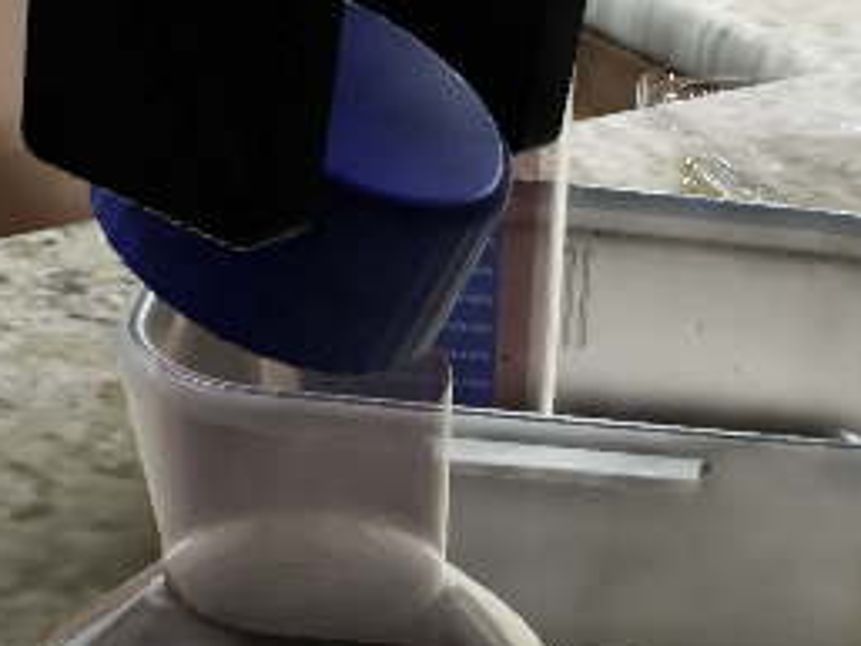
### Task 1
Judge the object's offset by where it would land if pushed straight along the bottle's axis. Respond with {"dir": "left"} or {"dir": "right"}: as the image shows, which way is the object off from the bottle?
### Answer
{"dir": "left"}
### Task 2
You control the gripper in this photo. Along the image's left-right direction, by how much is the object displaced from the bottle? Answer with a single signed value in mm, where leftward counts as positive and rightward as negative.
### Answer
+2.4 mm
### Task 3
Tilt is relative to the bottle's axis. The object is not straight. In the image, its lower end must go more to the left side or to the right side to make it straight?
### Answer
right
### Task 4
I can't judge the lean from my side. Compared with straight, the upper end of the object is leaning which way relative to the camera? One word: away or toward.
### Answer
toward
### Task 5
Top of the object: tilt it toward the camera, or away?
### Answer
Away
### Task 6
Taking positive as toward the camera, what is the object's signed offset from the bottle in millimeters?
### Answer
-1.2 mm
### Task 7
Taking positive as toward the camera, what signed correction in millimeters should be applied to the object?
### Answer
+1.2 mm
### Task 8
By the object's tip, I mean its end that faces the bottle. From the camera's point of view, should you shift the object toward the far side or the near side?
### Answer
The near side
